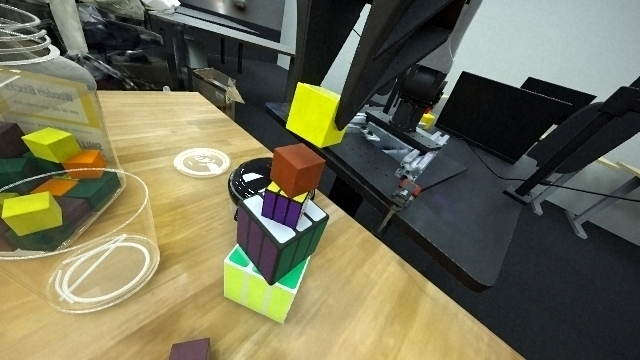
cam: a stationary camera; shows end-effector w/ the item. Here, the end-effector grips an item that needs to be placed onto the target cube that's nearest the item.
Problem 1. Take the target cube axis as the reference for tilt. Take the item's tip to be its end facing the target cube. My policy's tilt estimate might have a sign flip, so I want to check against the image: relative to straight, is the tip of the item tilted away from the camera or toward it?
The tip is tilted toward the camera.
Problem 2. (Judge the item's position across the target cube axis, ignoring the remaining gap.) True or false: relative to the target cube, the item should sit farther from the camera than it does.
True
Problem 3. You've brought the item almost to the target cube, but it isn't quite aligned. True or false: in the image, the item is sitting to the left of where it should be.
False
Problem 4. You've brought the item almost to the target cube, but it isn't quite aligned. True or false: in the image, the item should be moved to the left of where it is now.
True
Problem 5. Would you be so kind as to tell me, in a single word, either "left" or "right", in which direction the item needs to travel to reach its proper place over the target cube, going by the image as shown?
left
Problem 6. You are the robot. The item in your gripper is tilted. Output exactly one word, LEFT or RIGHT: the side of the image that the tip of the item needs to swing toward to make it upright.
RIGHT
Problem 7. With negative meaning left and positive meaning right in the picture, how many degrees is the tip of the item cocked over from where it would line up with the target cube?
-4°
